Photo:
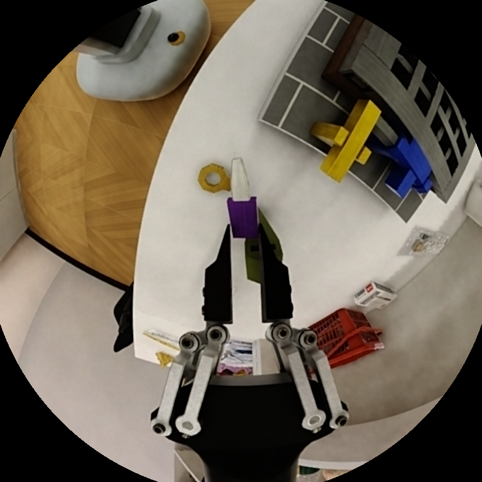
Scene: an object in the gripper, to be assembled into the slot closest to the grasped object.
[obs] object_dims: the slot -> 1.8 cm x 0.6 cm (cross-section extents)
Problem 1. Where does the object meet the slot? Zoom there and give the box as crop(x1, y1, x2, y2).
crop(170, 160, 300, 290)
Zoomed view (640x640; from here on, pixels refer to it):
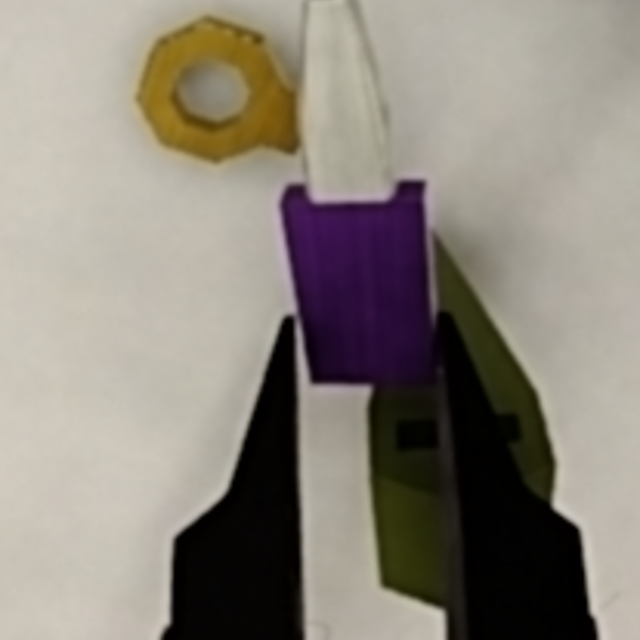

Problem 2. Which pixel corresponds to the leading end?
(374, 374)

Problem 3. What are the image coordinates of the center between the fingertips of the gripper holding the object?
(369, 320)

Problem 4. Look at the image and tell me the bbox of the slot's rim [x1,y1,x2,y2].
[395, 412, 523, 450]

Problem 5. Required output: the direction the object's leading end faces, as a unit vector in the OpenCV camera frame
[0.11, 0.75, 0.66]

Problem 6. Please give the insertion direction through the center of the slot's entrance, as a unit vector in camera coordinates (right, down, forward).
[0.09, 0.76, 0.65]

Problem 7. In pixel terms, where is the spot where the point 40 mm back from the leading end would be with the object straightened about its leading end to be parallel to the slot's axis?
(348, 91)

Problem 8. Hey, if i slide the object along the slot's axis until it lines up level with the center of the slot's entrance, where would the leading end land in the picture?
(379, 437)

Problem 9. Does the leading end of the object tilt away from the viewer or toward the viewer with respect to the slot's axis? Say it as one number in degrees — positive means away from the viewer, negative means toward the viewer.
1

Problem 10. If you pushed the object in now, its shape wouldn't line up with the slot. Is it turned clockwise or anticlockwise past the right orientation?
It's turned clockwise past it.

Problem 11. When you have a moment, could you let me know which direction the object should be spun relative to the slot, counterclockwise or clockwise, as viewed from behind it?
Counterclockwise

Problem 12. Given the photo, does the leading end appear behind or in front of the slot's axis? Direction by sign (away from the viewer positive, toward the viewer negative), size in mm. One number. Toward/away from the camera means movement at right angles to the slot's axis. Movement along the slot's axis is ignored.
-0.7

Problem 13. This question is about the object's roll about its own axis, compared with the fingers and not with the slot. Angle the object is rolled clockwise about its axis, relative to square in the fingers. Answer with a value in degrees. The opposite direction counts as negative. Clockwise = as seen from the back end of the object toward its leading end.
8

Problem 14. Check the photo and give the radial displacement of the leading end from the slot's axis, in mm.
11.3 mm
